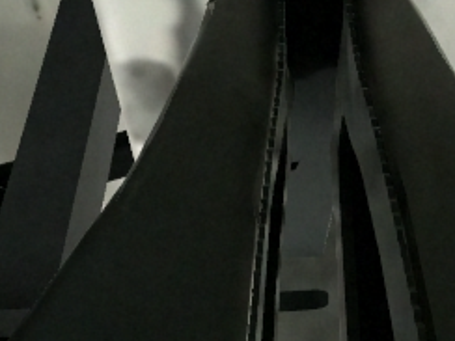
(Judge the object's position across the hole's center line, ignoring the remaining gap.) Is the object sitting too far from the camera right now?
Yes

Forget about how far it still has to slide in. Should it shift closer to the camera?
Yes

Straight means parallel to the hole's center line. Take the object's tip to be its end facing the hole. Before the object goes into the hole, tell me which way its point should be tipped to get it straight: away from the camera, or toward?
Toward

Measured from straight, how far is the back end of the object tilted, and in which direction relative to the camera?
11°, toward the camera

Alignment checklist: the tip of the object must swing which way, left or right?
right

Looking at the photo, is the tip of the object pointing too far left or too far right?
It's pointing too far left.

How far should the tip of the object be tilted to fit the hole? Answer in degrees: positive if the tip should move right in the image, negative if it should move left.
+6°

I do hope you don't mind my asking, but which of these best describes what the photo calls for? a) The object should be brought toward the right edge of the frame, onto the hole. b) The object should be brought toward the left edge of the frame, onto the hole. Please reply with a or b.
b

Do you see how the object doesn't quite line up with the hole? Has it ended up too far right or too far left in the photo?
It's ended up too far right.

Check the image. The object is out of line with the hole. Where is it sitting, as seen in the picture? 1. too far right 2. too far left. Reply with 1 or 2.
1
